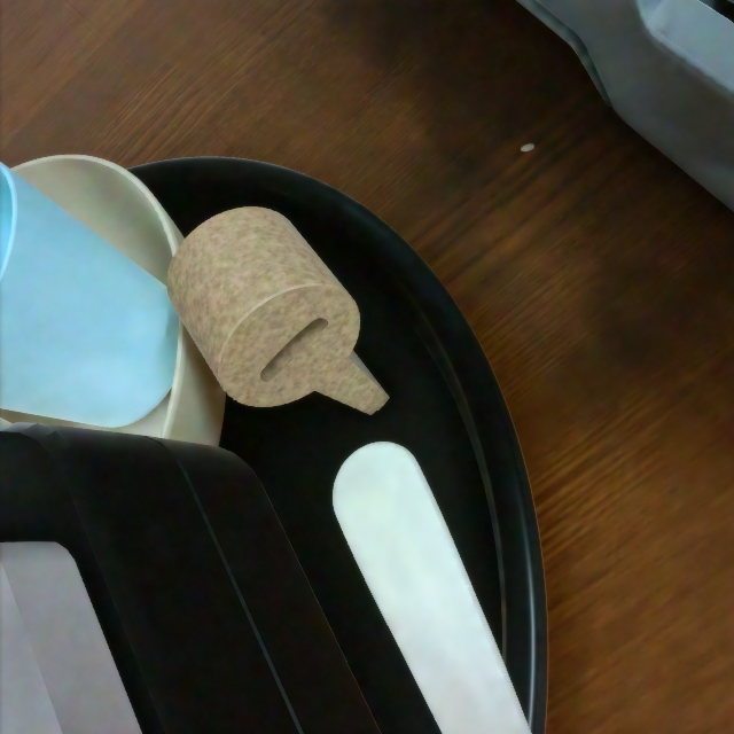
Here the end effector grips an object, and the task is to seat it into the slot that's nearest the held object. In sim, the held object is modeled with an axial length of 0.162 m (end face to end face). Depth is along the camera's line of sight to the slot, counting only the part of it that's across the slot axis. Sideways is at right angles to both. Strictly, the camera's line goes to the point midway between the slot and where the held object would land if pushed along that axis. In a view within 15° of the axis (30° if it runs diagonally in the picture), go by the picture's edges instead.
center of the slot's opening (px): (292, 349)
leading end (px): (357, 451)
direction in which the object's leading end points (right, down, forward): [-0.37, -0.71, 0.60]
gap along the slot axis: 43 mm
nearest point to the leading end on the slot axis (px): (373, 464)
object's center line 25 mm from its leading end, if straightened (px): (415, 534)
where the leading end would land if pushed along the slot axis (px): (275, 334)
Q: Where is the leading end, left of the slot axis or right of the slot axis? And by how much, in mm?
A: 1 mm left
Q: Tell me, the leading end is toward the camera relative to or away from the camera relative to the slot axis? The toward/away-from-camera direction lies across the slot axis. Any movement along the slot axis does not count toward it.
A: toward
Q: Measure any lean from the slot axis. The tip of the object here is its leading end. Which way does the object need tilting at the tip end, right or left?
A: Left
